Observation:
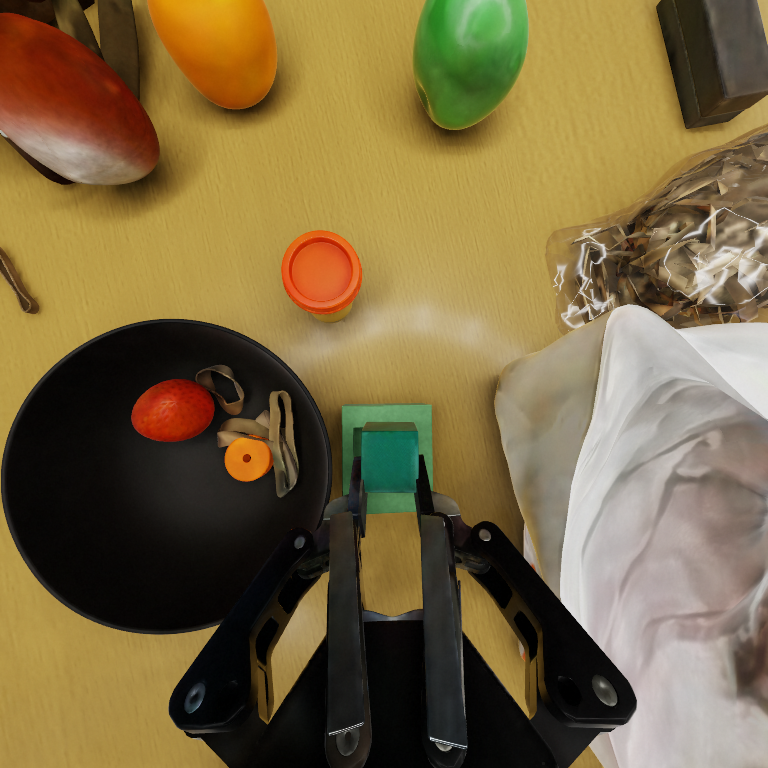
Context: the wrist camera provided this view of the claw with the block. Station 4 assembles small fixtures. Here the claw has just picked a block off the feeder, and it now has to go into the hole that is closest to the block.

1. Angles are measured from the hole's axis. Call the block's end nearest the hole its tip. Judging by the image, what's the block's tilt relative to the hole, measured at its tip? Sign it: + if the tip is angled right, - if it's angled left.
7°
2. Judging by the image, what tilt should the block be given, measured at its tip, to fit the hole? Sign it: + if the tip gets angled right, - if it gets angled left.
-7°
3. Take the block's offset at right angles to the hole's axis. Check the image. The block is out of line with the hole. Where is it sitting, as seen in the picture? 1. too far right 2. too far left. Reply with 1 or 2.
1
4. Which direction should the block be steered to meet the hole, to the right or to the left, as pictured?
It should be steered to the left.
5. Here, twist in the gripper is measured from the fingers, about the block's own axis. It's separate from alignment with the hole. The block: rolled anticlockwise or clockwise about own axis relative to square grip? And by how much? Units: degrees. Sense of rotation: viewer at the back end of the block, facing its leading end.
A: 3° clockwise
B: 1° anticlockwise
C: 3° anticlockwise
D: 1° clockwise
A
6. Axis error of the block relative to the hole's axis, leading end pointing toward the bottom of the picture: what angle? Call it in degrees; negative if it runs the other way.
-6
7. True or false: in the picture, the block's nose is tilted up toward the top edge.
True
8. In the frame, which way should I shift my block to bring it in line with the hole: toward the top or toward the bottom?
bottom
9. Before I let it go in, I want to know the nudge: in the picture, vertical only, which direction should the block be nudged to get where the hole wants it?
Down
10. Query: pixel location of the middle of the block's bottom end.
(390, 448)
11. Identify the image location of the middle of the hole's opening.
(376, 452)
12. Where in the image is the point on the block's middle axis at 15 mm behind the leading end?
(389, 456)
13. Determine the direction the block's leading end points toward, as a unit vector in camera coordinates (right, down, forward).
[0.05, -0.07, 1.00]
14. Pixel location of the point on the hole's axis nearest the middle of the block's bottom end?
(378, 461)
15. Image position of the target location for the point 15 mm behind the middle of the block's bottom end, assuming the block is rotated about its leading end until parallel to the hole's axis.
(392, 454)
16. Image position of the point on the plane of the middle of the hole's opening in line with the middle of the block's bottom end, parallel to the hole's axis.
(386, 441)
